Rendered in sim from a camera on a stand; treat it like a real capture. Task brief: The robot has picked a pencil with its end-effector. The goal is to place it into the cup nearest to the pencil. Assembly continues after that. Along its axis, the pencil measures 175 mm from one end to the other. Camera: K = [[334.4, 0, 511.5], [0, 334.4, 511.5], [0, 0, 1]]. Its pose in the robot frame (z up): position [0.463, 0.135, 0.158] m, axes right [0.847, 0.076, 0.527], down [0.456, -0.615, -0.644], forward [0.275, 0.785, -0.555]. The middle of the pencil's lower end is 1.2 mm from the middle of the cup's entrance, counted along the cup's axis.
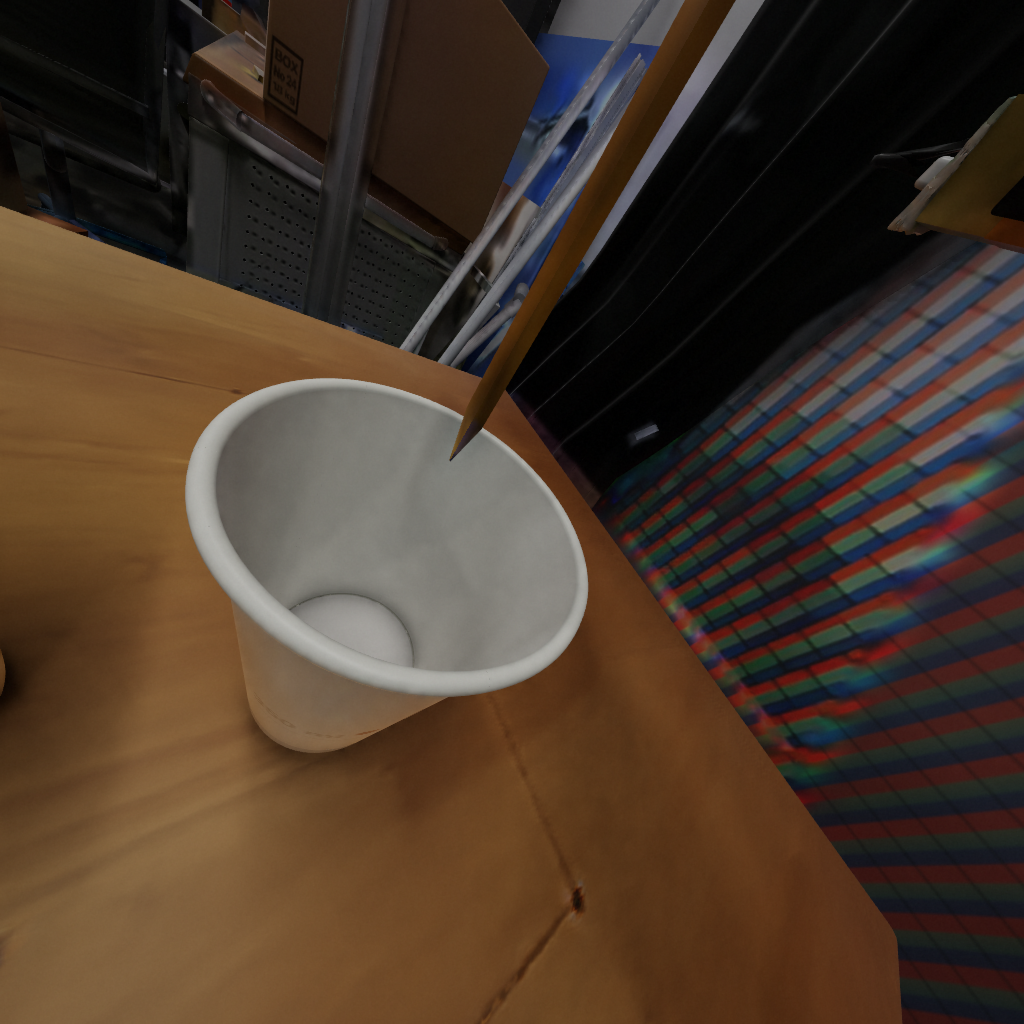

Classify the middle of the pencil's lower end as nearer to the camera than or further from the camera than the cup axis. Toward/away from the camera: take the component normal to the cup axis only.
Further

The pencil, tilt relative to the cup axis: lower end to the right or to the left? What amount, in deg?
Right, 1 deg

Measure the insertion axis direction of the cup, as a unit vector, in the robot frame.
[0.00, 0.00, -1.00]

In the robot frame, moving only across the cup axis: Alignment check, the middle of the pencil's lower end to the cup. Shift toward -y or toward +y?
-y

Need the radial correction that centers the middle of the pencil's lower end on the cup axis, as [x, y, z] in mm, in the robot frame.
[2.0, -12.7, 0.0]

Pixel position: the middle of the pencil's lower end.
(449, 460)

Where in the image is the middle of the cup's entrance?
(443, 493)

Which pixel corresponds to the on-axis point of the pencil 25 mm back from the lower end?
(495, 379)

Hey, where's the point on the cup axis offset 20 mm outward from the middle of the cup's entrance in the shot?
(483, 429)

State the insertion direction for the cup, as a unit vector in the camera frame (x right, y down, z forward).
[-0.53, 0.64, 0.56]

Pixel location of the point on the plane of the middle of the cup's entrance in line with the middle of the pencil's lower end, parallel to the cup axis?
(448, 463)

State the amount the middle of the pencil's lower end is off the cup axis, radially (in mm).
12.8 mm
